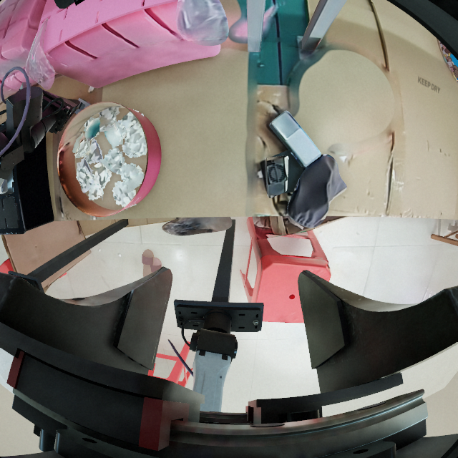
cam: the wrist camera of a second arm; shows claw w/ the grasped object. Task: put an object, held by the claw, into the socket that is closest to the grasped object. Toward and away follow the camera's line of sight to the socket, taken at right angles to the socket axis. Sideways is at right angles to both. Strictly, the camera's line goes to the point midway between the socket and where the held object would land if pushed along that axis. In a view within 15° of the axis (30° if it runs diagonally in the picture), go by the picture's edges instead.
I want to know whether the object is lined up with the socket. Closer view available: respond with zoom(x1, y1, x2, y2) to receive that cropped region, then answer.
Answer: zoom(30, 40, 130, 140)
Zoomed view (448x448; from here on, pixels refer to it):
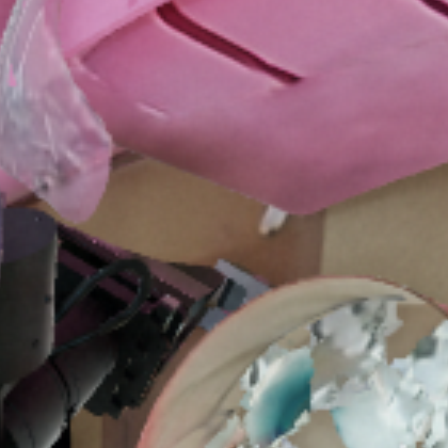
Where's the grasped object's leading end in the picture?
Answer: (210,289)
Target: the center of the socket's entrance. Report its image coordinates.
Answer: (231,297)
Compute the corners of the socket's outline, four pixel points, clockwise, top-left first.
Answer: (227,277), (249,289), (234,319), (213,305)
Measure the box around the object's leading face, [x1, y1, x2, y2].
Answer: [193, 268, 228, 310]
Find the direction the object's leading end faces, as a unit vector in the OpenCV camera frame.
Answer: [0.06, -0.30, 0.95]
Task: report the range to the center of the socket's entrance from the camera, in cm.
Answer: 69.1 cm
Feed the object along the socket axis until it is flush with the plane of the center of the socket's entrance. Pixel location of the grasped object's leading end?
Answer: (235,295)
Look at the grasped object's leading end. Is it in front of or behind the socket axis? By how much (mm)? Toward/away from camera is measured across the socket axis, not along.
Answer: Hard to tell from this view: probably between 8 mm in front and 5 mm behind. A closer look or another angle would help.
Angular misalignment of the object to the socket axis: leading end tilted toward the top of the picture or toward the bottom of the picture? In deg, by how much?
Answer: Hard to tell from this view: probably between 11 deg up and 22 deg down. I'd look again from closer, or from another side.
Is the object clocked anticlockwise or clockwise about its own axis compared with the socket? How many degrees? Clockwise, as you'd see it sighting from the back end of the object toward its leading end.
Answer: Hard to tell from this view: somewhere between 21 deg clockwise and 10 deg anticlockwise. I'd look again from closer, or from another side.
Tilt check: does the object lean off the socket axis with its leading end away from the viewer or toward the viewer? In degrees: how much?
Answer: Can't tell exactly from this view: probably between 10 deg toward and 23 deg away. A closer look or another angle would help.
